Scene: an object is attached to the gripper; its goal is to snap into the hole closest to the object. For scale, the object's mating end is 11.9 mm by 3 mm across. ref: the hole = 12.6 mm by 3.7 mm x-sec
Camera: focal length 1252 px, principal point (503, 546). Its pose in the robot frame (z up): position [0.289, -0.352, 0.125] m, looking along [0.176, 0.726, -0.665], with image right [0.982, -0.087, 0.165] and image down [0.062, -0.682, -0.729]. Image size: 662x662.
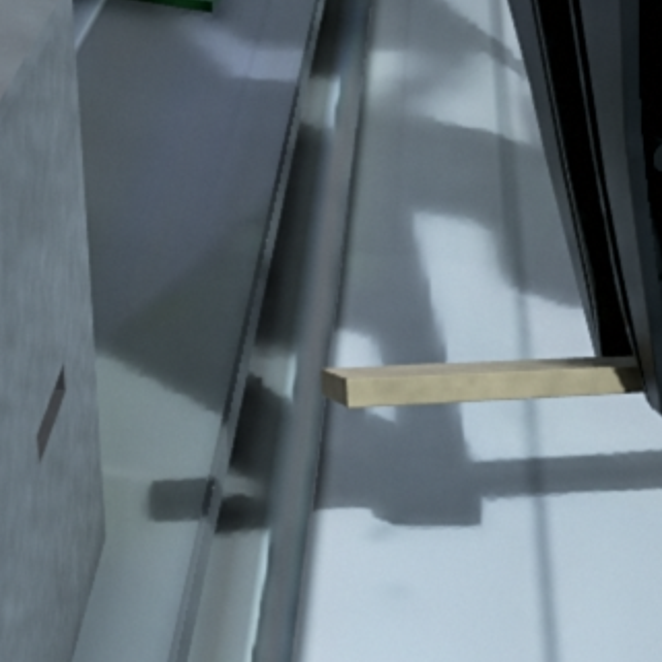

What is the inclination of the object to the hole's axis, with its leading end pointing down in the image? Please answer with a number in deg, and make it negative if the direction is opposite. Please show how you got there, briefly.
Leading end at (330, 387)
30 mm back along its center line: (590, 375)
If it were straight, that would be at (602, 417)
The difference has a component of 42.3 px up in the image
At about 8.95 px/mm, that's 42.3 / 8.95 = 4.7 mm
Its tail end leans asin(4.7 / 30) = 9° that way, so its leading end points down in the image
Answer: +9
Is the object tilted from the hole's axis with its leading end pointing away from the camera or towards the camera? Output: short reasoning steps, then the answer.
If it were straight, the object would be seen about 90° from end-on
It's seen about 100° from end-on
Its tail end leans 100 - 90 = 10° away from the camera, so its leading end points towards the camera
Answer: Towards
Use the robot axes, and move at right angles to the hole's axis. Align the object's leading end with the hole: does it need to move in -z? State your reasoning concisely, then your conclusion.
Move down in the image ≈ 5.7 mm, along [-0.03, -0.60, -0.80]
Move away from the camera ≈ 3.1 mm, along [0.03, 0.80, -0.60]
z: 5.7 × -0.8 + 3.1 × -0.6 = -6.4 mm
Answer: Yes
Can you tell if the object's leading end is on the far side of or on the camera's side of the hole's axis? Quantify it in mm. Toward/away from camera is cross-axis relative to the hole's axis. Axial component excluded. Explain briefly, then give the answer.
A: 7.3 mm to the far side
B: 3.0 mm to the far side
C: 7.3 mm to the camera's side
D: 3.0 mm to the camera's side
Leading end at (330, 387), hole at (51, 412)
Gap along the axis ≈ 29.0 mm
Pushed straight in, it lands at (49, 357)
Its miss has a component of 6.4 px towards the camera
Scale that way ≈ 2.1 px/mm
Offset = 6.4 / 2.1 = 3.0 mm
Answer: D
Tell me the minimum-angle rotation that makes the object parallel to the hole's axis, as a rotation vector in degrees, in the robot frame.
[0, 2, -13]
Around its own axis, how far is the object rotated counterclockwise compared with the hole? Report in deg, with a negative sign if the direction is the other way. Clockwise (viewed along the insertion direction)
-30
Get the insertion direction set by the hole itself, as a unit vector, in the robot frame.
[-1.00, 0.04, 0.00]
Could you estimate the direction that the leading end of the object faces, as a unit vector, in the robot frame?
[-0.98, -0.19, -0.03]
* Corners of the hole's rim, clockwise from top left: (63, 364), (65, 391), (40, 463), (37, 435)
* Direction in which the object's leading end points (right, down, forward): [-0.95, 0.09, -0.29]
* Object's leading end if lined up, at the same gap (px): (325, 440)
